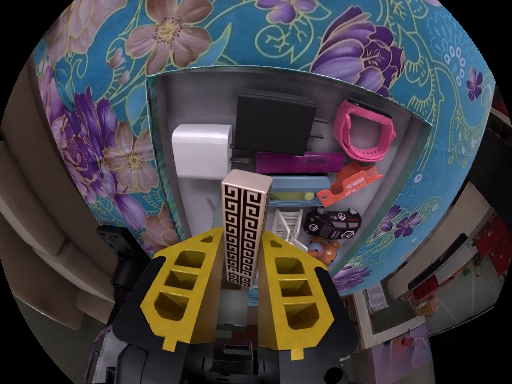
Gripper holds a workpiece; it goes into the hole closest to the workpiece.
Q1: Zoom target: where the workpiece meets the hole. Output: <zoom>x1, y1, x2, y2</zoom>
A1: <zoom>200, 210, 310, 320</zoom>
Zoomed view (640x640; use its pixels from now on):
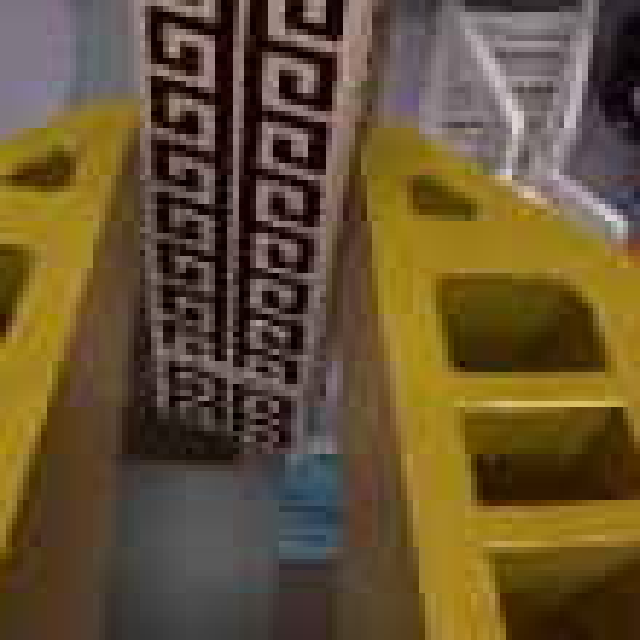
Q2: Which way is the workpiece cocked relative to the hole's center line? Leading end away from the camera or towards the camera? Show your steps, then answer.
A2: Leading end at (243, 396)
50 mm back along its center line: (257, 122)
If it were straight, that would be at (256, 163)
The difference has a component of 42.8 px away from the camera
At about 9.6 px/mm, that's 42.8 / 9.6 = 4.5 mm
Its rear end leans asin(4.5 / 50) = 5° that way, so its leading end points towards the camera
Answer: Towards
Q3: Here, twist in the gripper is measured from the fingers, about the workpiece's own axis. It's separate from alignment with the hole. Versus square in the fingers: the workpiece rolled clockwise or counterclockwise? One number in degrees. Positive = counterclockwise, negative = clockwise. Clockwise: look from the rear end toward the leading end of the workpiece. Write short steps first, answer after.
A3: Across its leading end, its midline runs from (174, 373) to (313, 417)
Square in the fingers, that would run from (169, 390) to (317, 400)
So it's rolled about 16° clockwise
Answer: -16
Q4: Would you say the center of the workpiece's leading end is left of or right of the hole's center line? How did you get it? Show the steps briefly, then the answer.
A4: Leading end at (243, 396), hole at (156, 402)
Gap along the axis ≈ 1.6 mm
Pushed straight in, it lands at (242, 401)
Its miss has a component of 86.4 px right
Scale that way ≈ 8.25 px/mm
Offset = 86.4 / 8.25 = 10.5 mm
Answer: Right
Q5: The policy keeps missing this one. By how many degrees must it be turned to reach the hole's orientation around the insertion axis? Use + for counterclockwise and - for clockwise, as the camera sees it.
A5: 15°
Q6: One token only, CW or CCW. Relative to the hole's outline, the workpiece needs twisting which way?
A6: CCW
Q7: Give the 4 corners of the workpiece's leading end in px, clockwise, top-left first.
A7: (192, 334), (328, 375), (298, 461), (155, 415)
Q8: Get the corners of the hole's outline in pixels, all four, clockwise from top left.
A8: (80, 338), (247, 355), (238, 468), (61, 449)
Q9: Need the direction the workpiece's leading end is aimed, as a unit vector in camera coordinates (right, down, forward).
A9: [-0.08, 0.82, 0.57]
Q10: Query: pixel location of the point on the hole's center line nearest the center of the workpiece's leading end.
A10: (155, 397)
